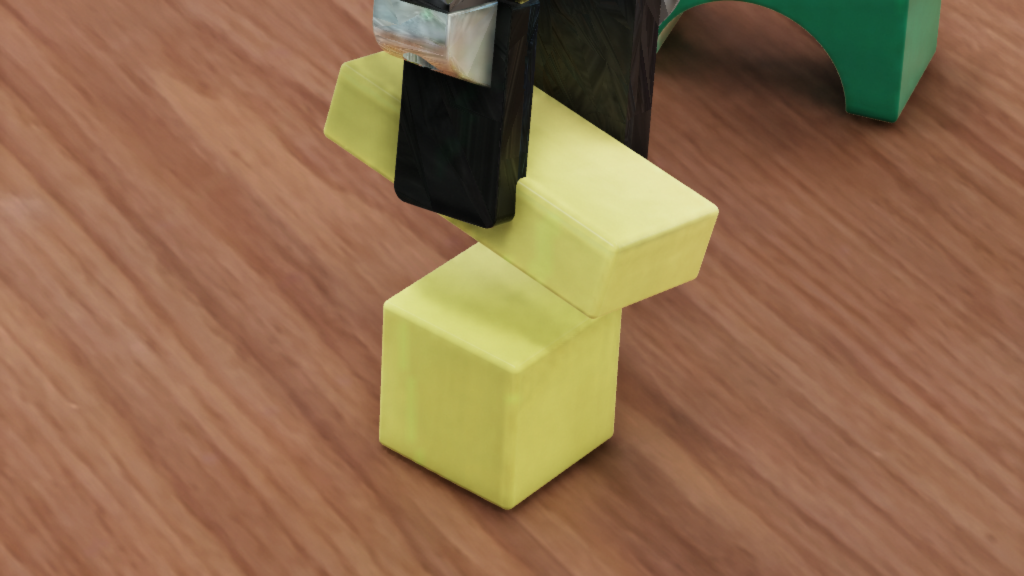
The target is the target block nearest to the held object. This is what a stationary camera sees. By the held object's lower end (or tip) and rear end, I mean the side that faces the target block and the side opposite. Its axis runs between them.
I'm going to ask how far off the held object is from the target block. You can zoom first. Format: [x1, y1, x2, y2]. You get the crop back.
[300, 10, 840, 550]
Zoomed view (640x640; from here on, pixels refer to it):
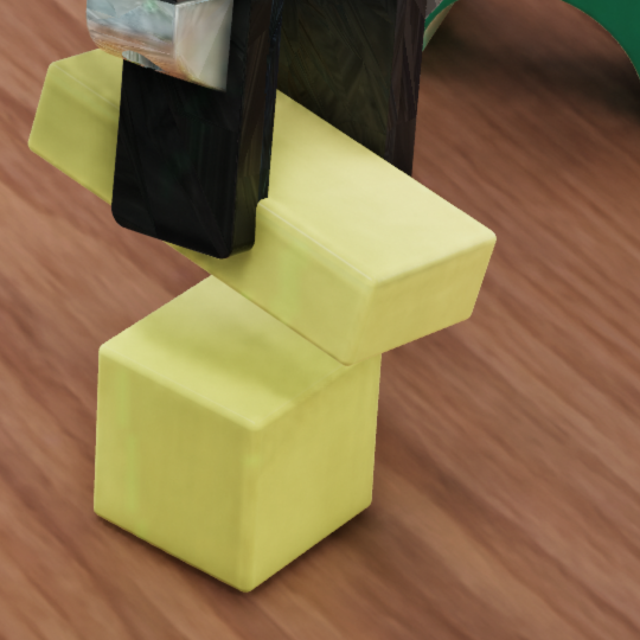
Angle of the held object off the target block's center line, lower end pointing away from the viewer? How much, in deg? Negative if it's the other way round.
-5.2
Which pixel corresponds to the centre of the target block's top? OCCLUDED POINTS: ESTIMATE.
[241, 341]
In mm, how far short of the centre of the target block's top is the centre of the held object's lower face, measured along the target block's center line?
17.9 mm
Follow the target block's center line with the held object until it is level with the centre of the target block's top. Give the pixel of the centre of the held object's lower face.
[241, 340]
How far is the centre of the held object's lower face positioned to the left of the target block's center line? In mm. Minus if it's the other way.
0.0
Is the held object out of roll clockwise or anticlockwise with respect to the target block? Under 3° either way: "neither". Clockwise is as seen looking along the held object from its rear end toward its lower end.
neither
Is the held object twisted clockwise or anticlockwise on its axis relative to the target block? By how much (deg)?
clockwise, 0.9°
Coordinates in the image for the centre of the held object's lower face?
[246, 234]
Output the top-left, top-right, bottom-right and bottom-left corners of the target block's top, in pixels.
[94, 343], [227, 257], [387, 339], [255, 428]
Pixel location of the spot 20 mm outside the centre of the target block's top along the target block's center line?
[246, 223]
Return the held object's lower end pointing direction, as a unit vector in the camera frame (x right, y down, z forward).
[-0.28, 0.83, 0.49]
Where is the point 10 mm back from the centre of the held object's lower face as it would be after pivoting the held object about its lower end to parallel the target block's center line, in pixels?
[249, 174]
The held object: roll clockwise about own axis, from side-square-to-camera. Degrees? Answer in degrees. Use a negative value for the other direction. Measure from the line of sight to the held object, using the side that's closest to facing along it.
+31.4
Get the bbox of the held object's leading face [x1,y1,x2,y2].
[22, 107, 472, 371]
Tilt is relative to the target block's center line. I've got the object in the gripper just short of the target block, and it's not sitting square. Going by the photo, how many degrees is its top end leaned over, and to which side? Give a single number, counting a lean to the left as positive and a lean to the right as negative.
-13.6°
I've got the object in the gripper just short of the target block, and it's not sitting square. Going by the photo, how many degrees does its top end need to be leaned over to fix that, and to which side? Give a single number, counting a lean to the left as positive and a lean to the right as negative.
13.6°
